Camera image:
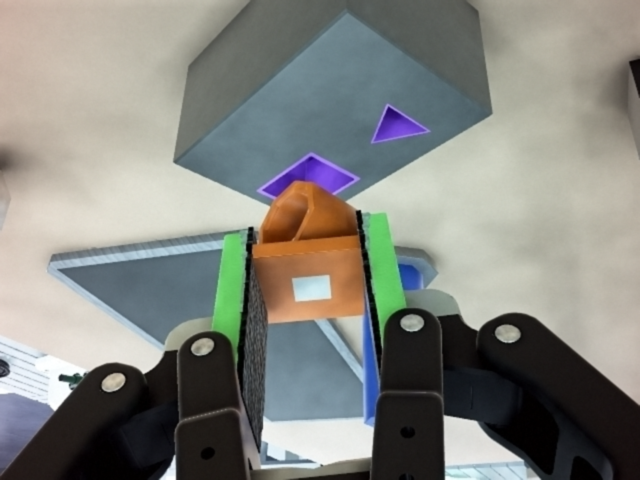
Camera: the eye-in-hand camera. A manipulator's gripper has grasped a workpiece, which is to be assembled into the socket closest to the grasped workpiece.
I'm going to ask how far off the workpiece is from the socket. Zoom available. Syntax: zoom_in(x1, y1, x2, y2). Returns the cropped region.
zoom_in(120, 60, 460, 400)
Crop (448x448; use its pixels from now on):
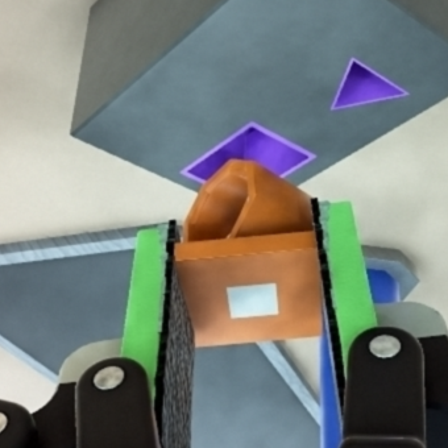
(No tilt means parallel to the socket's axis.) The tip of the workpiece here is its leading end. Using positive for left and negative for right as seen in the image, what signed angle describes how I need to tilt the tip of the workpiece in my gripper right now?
-4°
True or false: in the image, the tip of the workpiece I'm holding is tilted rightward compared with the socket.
False
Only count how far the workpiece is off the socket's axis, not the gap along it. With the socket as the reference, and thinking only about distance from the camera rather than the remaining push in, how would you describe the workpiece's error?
Closer to the camera than the target
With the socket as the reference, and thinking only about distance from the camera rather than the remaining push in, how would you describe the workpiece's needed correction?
Further from the camera
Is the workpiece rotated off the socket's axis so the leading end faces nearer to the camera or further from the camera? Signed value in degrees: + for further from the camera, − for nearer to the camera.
+15
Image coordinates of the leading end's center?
[246, 189]
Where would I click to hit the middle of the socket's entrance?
[247, 164]
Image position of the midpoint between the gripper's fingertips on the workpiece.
[250, 258]
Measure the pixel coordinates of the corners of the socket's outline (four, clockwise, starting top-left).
[186, 171], [251, 126], [309, 157], [243, 198]
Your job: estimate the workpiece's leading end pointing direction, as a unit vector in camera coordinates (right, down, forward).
[-0.06, -0.72, 0.69]
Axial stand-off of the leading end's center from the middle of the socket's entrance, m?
0.013 m
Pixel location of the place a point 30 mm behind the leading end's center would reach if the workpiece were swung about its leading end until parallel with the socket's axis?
[241, 307]
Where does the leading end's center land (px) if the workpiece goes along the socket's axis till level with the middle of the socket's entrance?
[247, 144]
